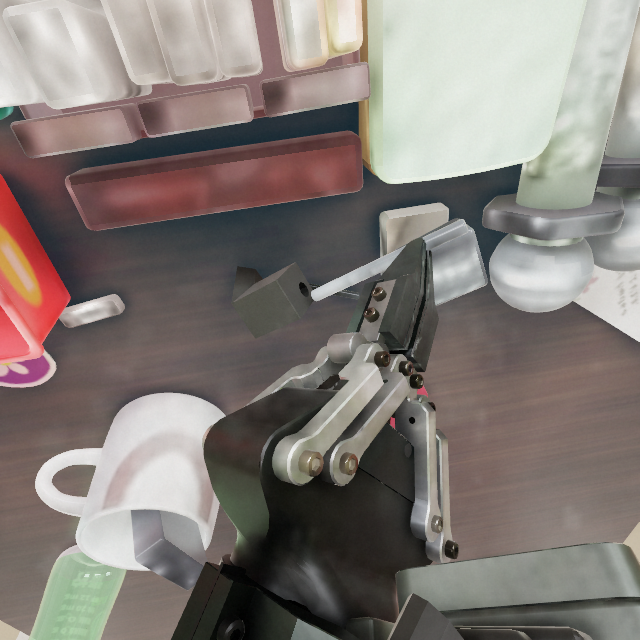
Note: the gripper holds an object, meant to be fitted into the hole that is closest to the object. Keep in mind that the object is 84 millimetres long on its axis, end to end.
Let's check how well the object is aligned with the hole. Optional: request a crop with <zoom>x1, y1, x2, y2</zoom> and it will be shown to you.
<zoom>280, 250, 380, 350</zoom>
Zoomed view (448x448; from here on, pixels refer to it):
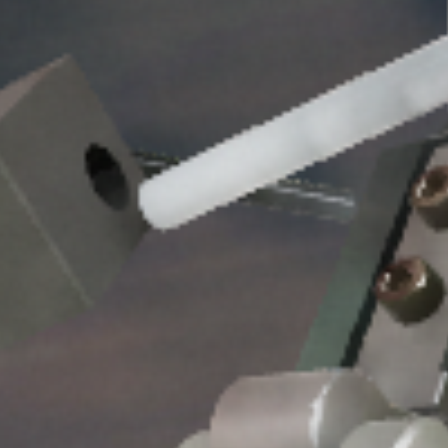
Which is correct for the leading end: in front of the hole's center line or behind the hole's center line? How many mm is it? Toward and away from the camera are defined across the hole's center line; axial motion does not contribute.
Behind, 0.3 mm
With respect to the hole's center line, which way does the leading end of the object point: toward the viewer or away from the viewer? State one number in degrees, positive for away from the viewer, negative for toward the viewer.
5
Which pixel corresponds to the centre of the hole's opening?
(107, 177)
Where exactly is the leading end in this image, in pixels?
(152, 206)
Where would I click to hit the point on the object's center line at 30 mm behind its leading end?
(356, 111)
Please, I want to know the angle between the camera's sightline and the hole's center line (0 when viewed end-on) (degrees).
62 degrees
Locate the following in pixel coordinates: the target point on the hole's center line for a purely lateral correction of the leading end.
(131, 165)
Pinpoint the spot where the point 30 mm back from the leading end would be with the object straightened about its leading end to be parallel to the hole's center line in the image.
(363, 108)
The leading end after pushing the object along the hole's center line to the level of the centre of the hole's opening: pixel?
(128, 218)
